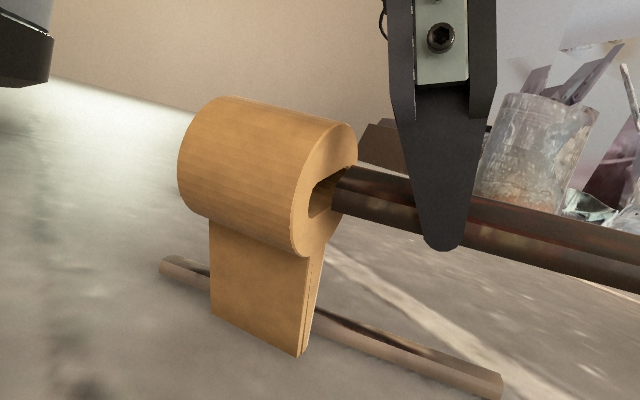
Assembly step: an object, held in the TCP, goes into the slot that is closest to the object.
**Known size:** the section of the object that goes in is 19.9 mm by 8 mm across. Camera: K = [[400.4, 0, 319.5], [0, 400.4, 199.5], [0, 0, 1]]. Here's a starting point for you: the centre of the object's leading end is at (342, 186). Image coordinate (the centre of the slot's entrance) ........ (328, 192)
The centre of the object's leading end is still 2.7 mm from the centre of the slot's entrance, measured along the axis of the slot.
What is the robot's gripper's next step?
Swing the object's back end 3 degrees toward the bottom of the picture and 10 degrees nearer to the camera, pivoting on its leading end. Move the object 2.5 mm toward the bottom of the picture and 1.3 mm nearer to the camera. Then push it straight in.

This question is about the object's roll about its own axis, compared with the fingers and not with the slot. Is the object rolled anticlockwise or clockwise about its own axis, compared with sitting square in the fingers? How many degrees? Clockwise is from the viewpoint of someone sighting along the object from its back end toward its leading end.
Anticlockwise, 17 degrees
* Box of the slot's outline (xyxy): [308, 167, 346, 218]
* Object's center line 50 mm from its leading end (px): (543, 238)
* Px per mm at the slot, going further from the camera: 1.4
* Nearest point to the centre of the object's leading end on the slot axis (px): (337, 195)
